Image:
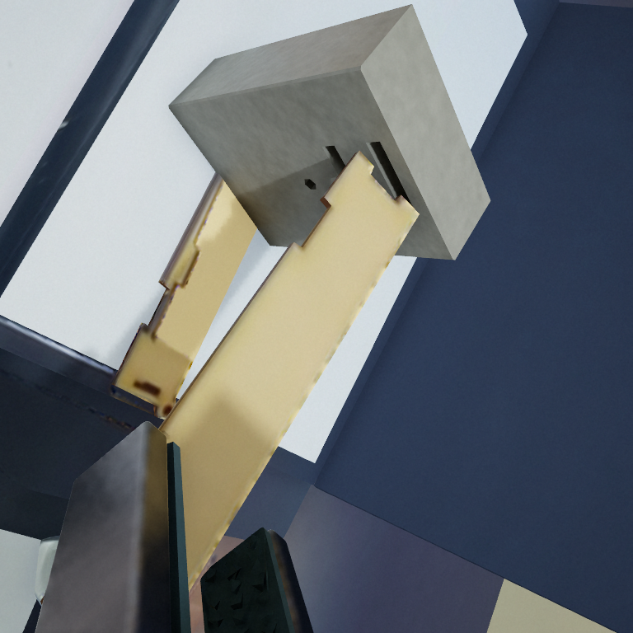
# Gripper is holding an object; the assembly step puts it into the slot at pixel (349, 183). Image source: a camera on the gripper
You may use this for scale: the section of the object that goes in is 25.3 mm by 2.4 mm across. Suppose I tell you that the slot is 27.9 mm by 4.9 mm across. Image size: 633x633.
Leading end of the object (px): [387, 183]
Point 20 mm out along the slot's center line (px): [314, 229]
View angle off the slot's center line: 55.2°
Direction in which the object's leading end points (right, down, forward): [0.50, -0.77, 0.40]
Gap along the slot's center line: 3.7 mm
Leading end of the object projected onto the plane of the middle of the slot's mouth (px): [394, 175]
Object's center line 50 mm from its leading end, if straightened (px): [291, 320]

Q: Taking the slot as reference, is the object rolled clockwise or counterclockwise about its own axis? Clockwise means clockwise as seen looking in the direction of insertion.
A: Counterclockwise

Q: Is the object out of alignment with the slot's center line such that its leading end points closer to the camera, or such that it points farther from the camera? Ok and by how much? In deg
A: Farther, 0.7°

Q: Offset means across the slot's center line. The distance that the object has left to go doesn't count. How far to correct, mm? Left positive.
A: 9.2 mm

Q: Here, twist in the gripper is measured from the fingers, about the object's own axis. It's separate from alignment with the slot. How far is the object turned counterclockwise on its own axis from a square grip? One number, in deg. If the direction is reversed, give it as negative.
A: +8.6

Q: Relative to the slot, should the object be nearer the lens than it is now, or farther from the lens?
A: Farther

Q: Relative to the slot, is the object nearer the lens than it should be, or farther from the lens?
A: Nearer
